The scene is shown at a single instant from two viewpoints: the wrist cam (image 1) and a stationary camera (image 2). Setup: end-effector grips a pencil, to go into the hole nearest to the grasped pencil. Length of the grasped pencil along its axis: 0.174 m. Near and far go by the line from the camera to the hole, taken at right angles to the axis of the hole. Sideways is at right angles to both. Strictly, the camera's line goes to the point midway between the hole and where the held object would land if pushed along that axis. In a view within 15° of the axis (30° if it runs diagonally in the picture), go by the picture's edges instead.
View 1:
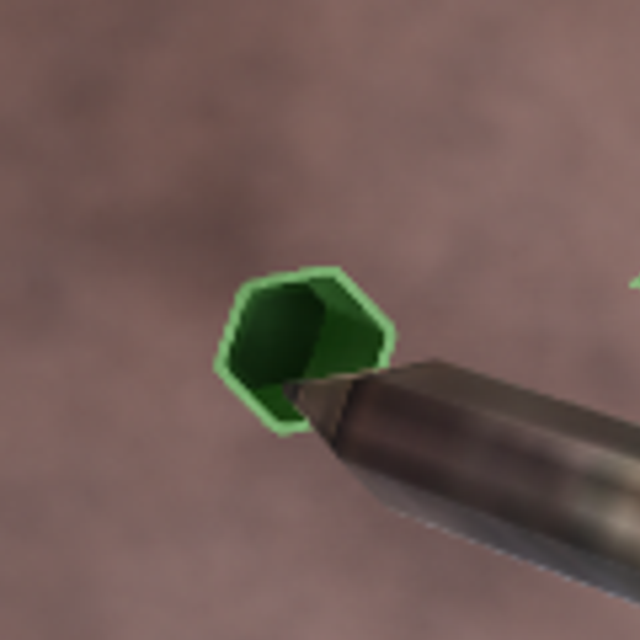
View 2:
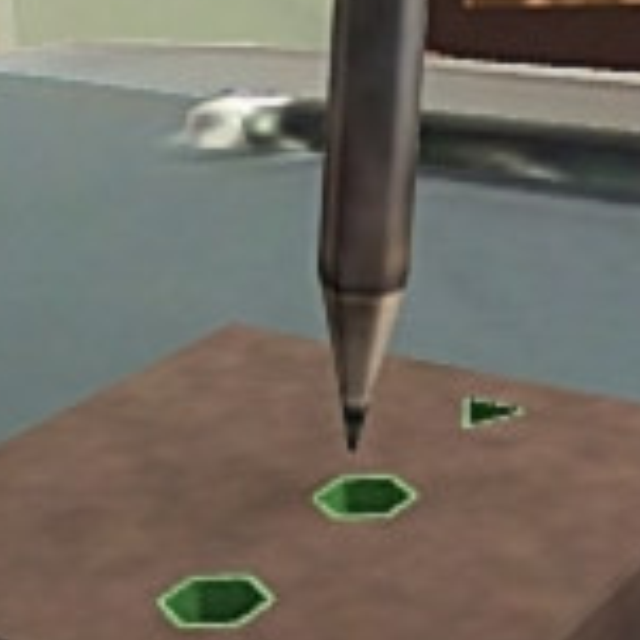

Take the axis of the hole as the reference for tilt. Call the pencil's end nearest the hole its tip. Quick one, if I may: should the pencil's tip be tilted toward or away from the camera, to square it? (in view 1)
Away
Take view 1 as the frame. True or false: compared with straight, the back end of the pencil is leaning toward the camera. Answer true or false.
false
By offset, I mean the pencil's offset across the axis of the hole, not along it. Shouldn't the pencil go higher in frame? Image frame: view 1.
Yes
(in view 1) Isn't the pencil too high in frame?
No
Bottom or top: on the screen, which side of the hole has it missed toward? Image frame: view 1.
bottom
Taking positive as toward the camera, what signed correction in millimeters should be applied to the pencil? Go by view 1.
-1 mm
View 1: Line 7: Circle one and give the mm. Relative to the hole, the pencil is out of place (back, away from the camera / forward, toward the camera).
Forward, toward the camera, 1 mm
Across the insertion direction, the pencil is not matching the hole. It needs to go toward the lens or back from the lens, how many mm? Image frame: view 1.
Back from the lens, 1 mm.
